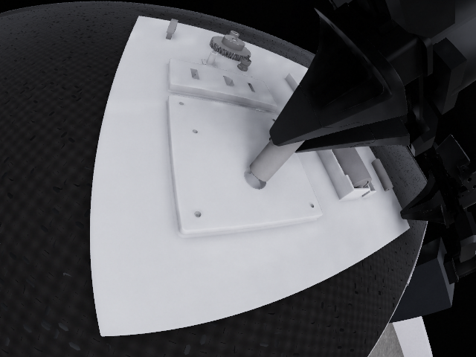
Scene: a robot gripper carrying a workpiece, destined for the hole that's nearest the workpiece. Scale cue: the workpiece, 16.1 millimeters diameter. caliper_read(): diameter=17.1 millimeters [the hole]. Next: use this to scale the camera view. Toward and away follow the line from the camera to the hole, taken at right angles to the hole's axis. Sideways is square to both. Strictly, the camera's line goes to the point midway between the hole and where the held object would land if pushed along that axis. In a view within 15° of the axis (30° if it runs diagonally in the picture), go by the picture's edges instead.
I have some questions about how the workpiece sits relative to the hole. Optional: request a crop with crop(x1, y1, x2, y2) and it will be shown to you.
crop(210, 120, 310, 220)
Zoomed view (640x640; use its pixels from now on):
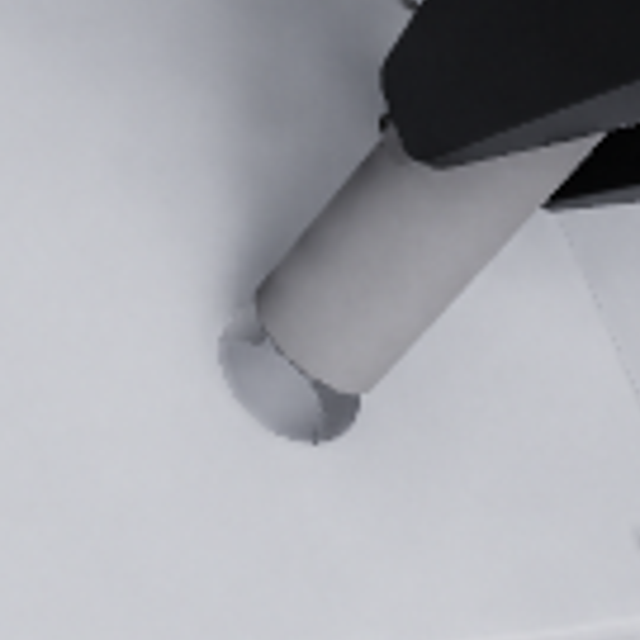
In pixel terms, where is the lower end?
(313, 339)
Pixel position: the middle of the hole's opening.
(291, 371)
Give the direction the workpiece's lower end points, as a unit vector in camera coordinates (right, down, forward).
[-0.55, 0.67, 0.50]
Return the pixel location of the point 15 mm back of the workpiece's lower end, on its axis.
(403, 237)
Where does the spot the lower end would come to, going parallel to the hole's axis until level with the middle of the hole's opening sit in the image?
(288, 367)
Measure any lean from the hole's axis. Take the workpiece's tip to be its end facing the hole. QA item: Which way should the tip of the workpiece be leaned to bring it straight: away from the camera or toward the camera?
The tip should be leaned 17° away from the camera.
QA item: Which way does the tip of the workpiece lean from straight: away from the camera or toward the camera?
The tip leans 17° toward the camera.
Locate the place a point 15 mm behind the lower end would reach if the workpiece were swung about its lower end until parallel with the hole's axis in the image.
(390, 256)
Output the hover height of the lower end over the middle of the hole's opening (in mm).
5.4
